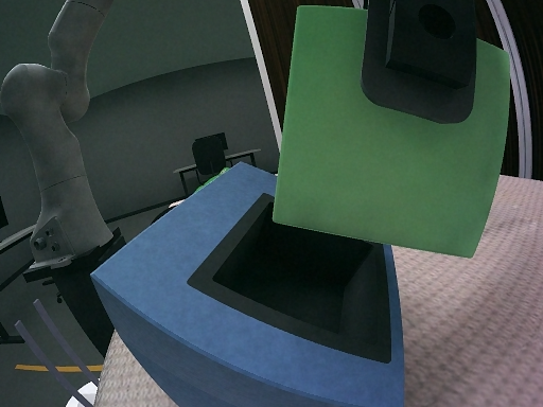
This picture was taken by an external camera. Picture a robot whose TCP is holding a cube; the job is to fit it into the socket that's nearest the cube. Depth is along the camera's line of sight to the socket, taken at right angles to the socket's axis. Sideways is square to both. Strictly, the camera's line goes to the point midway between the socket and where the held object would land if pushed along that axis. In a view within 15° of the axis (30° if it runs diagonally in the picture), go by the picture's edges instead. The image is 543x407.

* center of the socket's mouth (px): (313, 260)
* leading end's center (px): (371, 208)
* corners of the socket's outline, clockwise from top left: (269, 200), (374, 245), (377, 346), (211, 279)
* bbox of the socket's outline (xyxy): [211, 200, 377, 346]
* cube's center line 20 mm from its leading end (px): (383, 145)
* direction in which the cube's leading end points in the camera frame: [-0.09, 0.94, 0.33]
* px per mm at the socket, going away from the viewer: 1.8
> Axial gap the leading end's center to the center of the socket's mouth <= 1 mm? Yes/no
no
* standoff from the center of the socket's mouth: 25 mm
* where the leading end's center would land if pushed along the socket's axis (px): (338, 262)
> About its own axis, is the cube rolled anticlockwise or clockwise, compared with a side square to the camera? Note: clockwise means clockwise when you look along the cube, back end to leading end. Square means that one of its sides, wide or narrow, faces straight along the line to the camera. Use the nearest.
anticlockwise
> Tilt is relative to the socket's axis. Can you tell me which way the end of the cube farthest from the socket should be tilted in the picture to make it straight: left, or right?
Right
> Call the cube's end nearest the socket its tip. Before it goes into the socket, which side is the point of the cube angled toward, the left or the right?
It's angled toward the right.
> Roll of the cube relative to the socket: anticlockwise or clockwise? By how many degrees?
1.4° clockwise
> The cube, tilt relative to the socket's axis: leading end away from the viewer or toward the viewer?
toward
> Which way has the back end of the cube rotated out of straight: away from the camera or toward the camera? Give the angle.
Away from the camera, 5.7°
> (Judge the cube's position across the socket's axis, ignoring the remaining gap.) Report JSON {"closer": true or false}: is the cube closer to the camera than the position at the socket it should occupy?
{"closer": false}
